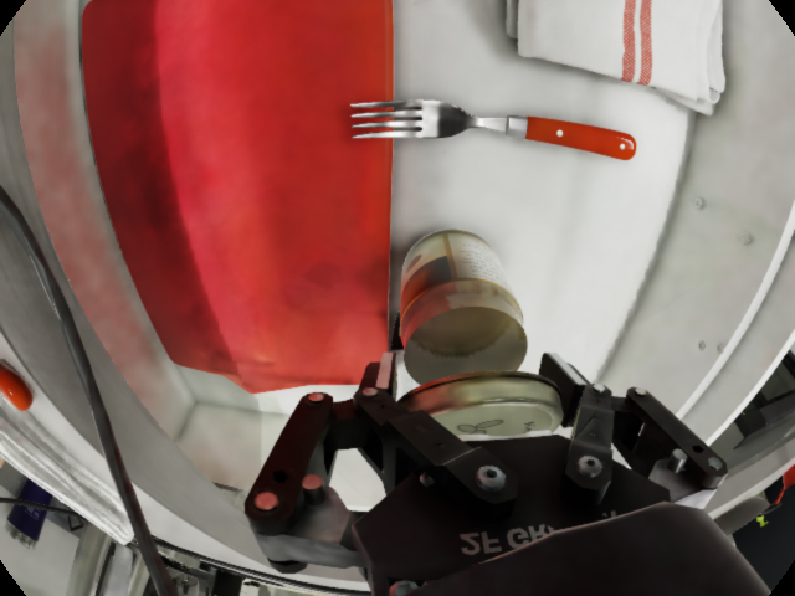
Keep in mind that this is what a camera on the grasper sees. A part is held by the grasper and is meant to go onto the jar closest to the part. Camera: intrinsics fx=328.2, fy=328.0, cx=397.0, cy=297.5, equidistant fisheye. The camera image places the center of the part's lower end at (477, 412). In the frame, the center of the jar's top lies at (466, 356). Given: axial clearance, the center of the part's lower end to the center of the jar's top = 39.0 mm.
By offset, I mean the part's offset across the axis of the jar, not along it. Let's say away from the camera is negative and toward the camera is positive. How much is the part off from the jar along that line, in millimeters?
+4.2 mm

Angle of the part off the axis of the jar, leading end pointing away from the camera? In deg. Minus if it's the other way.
-11

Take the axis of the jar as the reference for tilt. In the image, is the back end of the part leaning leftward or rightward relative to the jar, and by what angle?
Leftward, 3°

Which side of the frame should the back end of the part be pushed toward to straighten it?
Right

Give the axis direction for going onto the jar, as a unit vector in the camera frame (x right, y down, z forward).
[0.03, -0.58, 0.81]

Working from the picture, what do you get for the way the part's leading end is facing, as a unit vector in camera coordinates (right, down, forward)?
[0.03, -0.73, 0.68]

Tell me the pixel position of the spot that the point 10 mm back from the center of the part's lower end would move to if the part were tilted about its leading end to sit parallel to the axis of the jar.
(480, 431)

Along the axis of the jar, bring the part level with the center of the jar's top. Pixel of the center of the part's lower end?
(467, 351)
